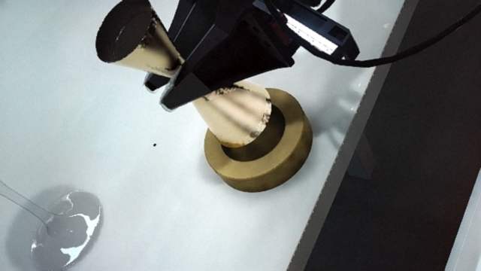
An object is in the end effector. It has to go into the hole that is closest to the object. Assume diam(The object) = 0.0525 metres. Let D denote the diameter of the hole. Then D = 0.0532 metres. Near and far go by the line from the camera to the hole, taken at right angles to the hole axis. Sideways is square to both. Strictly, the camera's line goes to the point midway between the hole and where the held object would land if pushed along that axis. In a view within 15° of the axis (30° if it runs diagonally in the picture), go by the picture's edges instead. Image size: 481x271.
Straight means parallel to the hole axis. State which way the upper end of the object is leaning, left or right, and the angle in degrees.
Left, 12 degrees
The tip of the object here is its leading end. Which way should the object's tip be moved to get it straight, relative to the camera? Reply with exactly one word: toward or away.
toward
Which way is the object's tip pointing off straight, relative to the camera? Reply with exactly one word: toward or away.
away
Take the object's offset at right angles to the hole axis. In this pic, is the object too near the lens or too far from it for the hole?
Too far
